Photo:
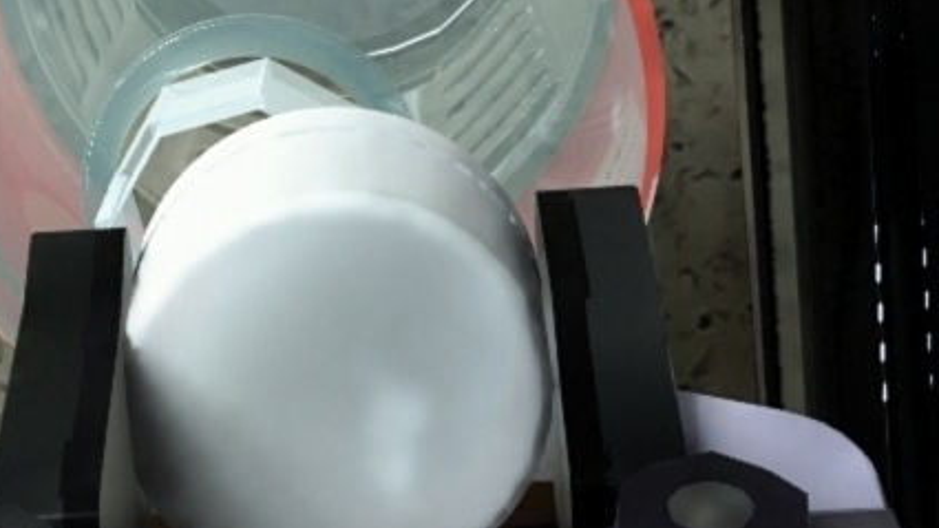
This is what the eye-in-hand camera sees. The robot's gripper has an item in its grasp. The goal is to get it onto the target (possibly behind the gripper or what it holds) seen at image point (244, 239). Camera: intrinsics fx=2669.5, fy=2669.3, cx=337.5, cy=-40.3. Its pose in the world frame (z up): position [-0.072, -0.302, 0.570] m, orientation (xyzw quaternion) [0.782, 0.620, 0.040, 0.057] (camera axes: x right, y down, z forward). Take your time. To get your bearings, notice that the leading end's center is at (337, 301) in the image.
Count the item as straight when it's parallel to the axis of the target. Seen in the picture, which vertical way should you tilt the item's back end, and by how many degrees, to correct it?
Up, 4°

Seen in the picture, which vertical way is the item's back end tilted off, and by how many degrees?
Down, 4°
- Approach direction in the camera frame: [0.01, -0.14, 0.99]
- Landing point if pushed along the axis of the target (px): (340, 221)
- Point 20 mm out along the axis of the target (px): (233, 300)

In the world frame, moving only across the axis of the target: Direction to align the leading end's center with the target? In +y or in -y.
-y
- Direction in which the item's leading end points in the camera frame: [0.03, -0.21, 0.98]

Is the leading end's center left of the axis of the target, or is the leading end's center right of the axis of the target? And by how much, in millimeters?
8.2 mm right

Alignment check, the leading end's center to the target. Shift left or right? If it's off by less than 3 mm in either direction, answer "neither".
Left

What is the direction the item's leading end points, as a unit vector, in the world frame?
[-0.07, 0.03, -1.00]
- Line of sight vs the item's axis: 20°

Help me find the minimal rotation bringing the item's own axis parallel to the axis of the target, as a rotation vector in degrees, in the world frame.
[-2, -4, 0]

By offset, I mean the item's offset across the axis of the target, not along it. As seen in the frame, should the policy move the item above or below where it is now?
Below

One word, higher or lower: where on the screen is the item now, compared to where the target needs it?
higher

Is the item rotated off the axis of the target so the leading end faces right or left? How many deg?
1° right
